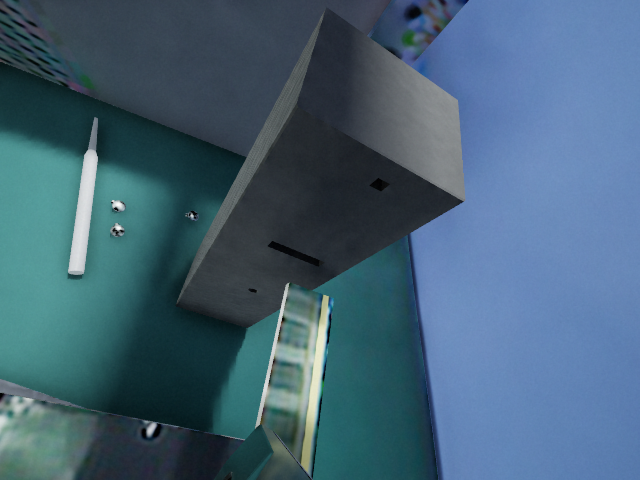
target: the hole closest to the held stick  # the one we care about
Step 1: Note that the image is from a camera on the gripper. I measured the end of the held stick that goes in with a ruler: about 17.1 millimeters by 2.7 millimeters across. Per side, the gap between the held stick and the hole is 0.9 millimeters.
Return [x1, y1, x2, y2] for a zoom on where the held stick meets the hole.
[210, 180, 510, 480]
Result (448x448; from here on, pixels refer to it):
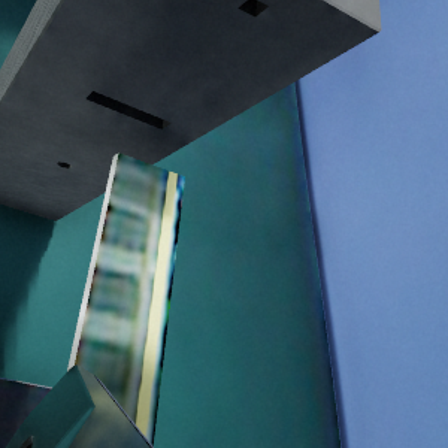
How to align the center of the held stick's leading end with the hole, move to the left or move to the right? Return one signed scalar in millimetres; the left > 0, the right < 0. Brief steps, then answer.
Leading end at (149, 166), hole at (129, 111)
Gap along the axis ≈ 8.3 mm
Pushed straight in, it lands at (156, 133)
Its miss has a component of 31.2 px to the right
Scale that way ≈ 4.46 px/mm
Offset = 31.2 / 4.46 = 7.0 mm
Answer: +7.0
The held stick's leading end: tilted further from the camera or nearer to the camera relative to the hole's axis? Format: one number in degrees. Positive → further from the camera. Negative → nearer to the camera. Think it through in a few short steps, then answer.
Leading end at (149, 166)
30 mm back along its center line: (127, 309)
If it were straight, that would be at (122, 310)
The difference has a component of 1.3 px nearer to the camera
At about 0.71 px/mm, that's 1.3 / 0.71 = 1.8 mm
Its rear end leans asin(1.8 / 30) = 3° that way, so its leading end points further from the camera
Answer: +3
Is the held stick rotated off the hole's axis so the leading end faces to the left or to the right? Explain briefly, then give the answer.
Leading end at (149, 166)
30 mm back along its center line: (127, 309)
If it were straight, that would be at (122, 310)
The difference has a component of 4.2 px to the right
At about 5.23 px/mm, that's 4.2 / 5.23 = 0.8 mm
Its rear end leans asin(0.8 / 30) = 2° that way, so its leading end points to the left
Answer: Left
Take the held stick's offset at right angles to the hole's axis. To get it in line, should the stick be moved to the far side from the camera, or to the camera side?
To the camera side, 8.2 mm.
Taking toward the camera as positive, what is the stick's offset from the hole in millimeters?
-8.2 mm
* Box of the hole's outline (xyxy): [85, 90, 171, 129]
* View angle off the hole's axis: 62°
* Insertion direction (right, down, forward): [0.16, -0.84, 0.51]
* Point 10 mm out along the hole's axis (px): (119, 152)
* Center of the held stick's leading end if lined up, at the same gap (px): (121, 145)
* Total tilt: 4°
